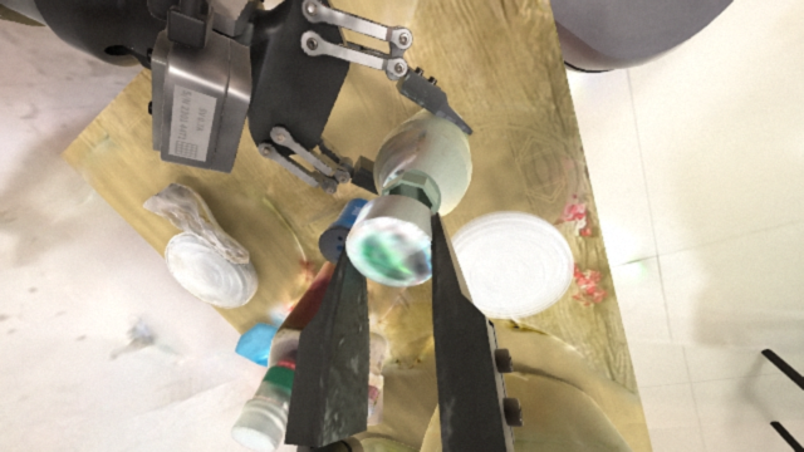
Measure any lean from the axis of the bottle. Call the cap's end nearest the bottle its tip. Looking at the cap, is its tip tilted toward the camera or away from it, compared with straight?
toward

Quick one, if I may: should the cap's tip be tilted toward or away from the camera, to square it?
Away

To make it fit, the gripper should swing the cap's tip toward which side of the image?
Right

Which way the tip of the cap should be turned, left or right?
It should be turned to the right.
